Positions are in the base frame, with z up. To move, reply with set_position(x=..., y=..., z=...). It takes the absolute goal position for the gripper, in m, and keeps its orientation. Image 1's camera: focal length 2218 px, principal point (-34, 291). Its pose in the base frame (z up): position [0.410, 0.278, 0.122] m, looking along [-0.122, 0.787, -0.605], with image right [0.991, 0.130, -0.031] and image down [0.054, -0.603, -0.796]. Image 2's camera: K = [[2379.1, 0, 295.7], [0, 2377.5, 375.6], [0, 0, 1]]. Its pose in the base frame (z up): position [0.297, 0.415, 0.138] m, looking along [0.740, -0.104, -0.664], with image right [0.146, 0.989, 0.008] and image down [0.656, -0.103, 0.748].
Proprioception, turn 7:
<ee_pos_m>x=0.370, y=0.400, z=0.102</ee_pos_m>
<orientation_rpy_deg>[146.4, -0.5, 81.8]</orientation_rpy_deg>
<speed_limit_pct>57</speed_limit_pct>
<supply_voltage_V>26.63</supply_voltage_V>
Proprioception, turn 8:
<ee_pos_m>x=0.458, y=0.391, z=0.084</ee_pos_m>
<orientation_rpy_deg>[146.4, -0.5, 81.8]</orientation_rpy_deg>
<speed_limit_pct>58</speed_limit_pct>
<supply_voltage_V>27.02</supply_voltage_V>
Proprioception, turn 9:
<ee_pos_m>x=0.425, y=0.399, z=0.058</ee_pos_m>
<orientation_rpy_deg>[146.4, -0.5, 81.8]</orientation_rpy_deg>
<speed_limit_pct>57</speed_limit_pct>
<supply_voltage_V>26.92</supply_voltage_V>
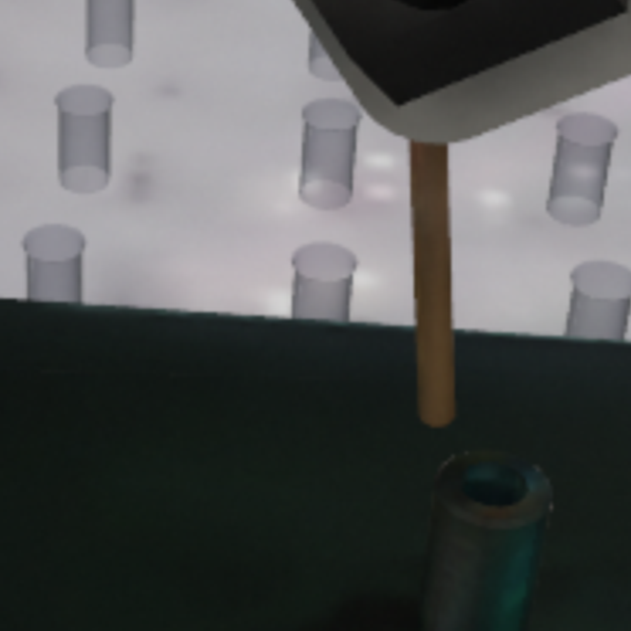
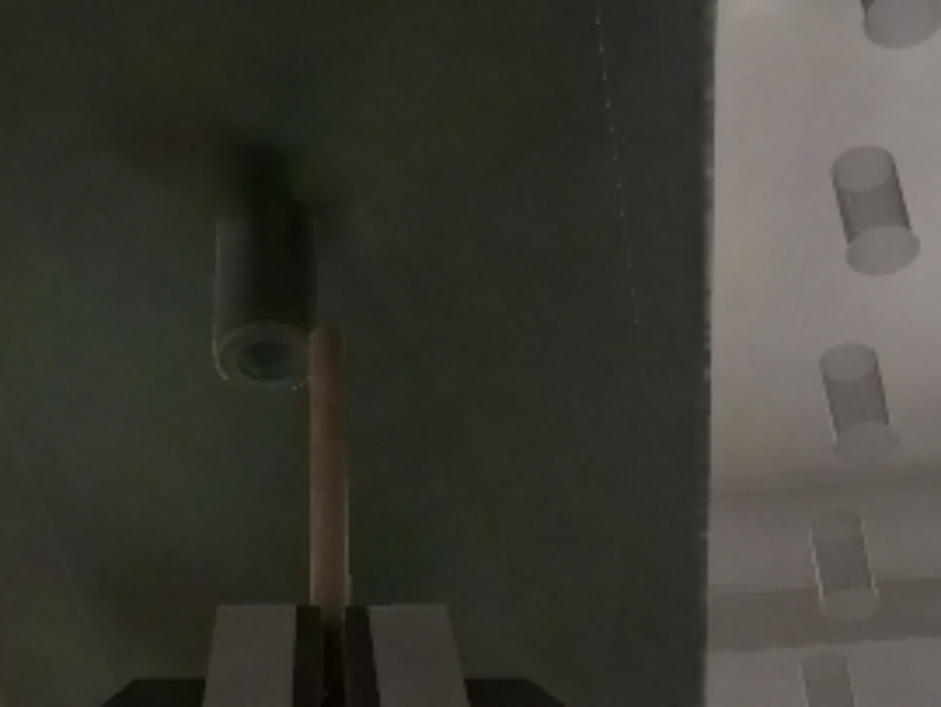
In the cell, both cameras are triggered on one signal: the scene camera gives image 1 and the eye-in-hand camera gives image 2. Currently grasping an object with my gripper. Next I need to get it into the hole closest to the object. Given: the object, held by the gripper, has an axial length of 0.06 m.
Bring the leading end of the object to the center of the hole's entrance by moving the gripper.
set_position(x=0.429, y=0.394, z=0.057)

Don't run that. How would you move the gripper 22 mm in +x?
set_position(x=0.447, y=0.399, z=0.058)

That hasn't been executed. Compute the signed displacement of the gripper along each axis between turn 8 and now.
x=-0.033, y=0.008, z=-0.026
